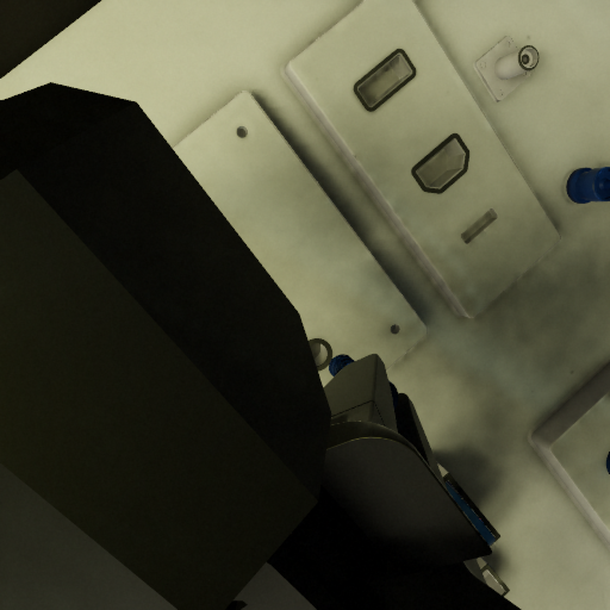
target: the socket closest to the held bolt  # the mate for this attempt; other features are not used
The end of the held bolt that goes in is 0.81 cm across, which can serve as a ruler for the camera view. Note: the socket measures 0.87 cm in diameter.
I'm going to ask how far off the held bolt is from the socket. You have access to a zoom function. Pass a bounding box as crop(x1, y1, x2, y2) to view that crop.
crop(260, 280, 380, 400)
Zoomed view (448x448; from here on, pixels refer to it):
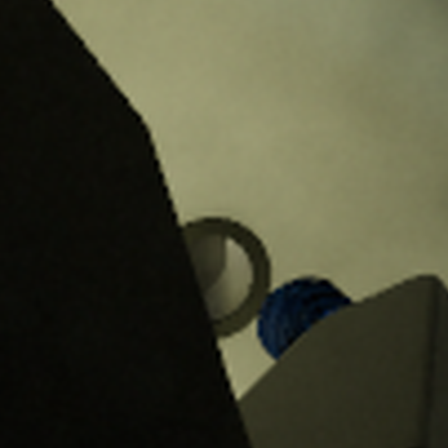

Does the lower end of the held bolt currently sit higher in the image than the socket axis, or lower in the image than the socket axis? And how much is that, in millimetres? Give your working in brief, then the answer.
Leading end at (300, 318), socket at (210, 279)
Gap along the axis ≈ 28.5 mm
Pushed straight in, it lands at (215, 241)
Its miss has a component of 37.7 px up in the image
Scale that way ≈ 9.88 px/mm
Offset = 37.7 / 9.88 = 3.8 mm
Answer: higher, 3.8 mm
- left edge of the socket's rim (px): (166, 282)
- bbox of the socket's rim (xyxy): [167, 236, 253, 323]
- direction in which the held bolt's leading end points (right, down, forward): [-0.30, -0.24, 0.92]
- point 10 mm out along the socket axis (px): (237, 306)
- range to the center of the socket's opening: 20.4 cm
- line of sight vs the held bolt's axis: 29°
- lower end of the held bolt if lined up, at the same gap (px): (294, 362)
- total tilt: 6°
